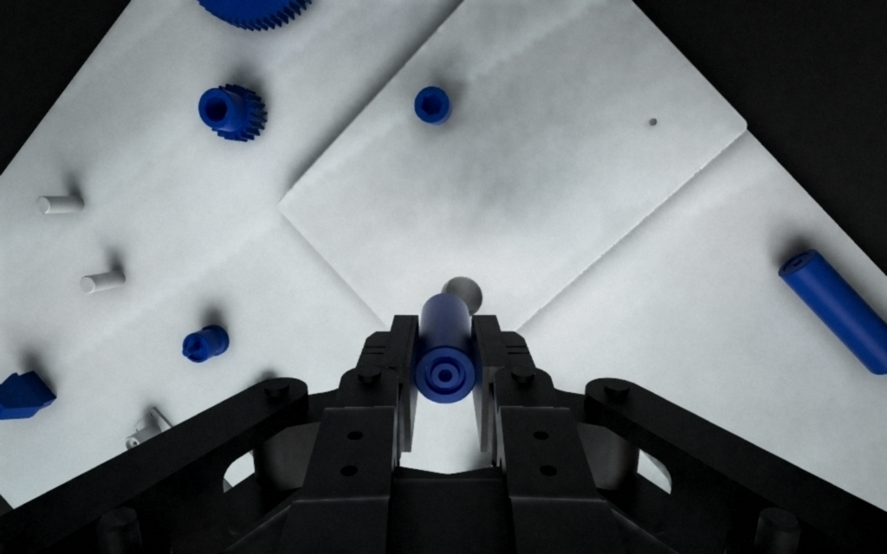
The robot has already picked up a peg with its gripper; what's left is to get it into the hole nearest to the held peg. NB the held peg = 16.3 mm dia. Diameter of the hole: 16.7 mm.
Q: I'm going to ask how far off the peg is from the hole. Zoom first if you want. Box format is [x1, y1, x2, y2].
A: [350, 250, 530, 430]
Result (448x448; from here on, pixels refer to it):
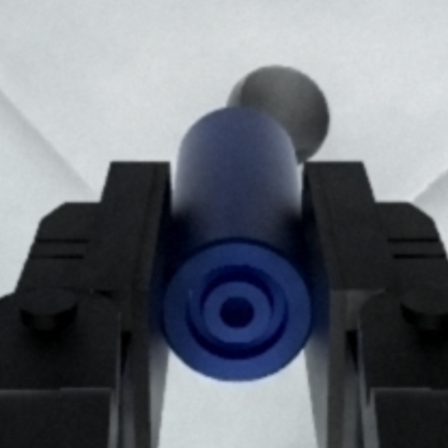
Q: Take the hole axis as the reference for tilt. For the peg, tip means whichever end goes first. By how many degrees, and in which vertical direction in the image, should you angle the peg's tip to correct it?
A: 6° down
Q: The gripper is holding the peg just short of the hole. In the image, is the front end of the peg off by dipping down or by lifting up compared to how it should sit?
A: up
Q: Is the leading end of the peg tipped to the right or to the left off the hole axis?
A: left
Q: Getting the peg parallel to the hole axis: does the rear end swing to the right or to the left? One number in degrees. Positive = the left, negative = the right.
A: 10
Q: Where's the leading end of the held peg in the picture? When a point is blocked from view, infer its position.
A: [236, 162]
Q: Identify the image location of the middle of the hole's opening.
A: [276, 117]
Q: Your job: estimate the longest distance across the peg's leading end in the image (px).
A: 119
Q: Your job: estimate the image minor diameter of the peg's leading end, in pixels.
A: 112
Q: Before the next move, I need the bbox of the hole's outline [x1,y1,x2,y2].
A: [225, 65, 328, 167]
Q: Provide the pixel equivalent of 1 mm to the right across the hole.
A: 6.2
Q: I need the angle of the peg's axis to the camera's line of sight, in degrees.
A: 19
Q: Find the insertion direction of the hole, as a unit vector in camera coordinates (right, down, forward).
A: [0.18, -0.15, 0.97]
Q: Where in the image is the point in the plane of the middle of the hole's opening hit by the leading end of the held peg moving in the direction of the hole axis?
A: [273, 117]
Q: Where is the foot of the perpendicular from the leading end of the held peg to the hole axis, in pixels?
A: [240, 162]
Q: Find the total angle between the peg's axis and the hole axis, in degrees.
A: 12
